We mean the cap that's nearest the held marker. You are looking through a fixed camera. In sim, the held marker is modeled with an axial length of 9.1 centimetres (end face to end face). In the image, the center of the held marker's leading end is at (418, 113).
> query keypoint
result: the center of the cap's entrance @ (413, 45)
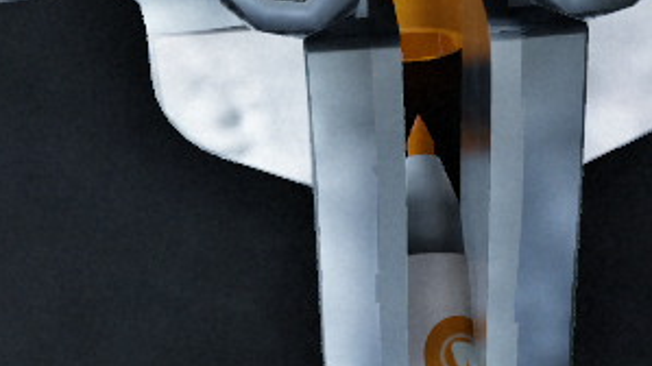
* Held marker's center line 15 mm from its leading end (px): (428, 257)
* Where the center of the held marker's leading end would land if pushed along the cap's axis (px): (414, 47)
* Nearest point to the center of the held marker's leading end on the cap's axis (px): (416, 112)
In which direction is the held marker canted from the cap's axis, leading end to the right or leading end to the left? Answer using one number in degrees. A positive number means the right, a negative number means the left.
-1
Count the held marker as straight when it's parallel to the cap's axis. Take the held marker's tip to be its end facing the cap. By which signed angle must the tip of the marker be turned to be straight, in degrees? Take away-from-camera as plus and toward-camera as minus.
-5°
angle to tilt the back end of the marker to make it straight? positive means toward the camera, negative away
-5°
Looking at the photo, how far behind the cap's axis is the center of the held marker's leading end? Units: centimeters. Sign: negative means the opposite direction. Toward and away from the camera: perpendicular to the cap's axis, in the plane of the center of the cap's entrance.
+0.05
